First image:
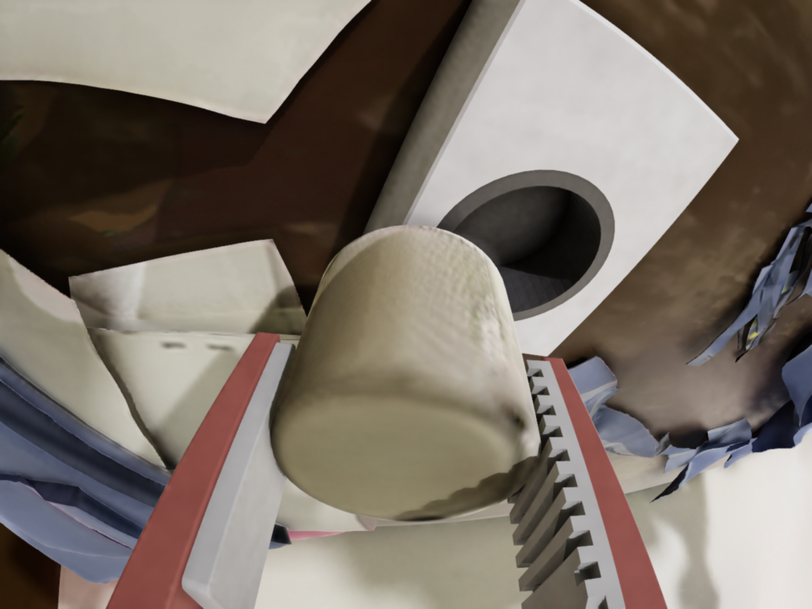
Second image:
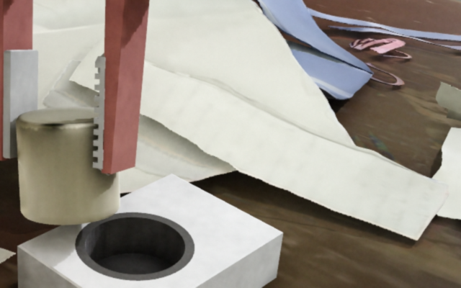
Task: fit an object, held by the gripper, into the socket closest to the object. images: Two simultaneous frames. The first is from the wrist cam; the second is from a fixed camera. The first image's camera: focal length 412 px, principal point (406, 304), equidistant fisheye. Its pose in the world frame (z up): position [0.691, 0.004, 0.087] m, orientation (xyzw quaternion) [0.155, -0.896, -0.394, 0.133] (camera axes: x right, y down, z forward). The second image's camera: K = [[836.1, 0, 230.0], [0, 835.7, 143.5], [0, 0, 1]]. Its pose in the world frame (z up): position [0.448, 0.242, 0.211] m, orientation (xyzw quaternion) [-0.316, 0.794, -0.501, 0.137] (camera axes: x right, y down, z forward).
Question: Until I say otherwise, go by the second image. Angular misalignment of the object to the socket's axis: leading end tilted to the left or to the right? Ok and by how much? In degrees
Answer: 3.5 deg right
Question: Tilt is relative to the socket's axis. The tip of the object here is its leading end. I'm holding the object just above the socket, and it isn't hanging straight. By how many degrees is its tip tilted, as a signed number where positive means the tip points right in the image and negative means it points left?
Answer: 3.5°
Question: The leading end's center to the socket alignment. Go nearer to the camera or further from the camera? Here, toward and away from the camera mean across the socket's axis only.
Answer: nearer
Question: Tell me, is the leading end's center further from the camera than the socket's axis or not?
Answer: yes
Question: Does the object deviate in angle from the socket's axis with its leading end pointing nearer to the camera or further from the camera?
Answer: nearer
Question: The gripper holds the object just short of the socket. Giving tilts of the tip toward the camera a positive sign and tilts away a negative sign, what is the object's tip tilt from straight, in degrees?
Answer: +14.4°
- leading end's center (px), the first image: (412, 306)
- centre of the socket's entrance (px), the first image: (524, 258)
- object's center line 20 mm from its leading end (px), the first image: (408, 379)
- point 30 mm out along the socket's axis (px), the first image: (571, 370)
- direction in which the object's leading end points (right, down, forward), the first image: [0.04, -0.60, 0.80]
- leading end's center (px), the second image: (71, 210)
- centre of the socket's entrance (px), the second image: (135, 244)
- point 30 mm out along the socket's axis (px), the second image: (139, 177)
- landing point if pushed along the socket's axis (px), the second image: (70, 230)
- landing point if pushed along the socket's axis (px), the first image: (406, 274)
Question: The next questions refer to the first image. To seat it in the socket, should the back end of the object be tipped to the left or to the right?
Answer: right
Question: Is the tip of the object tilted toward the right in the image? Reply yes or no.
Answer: yes
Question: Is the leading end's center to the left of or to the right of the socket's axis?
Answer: left
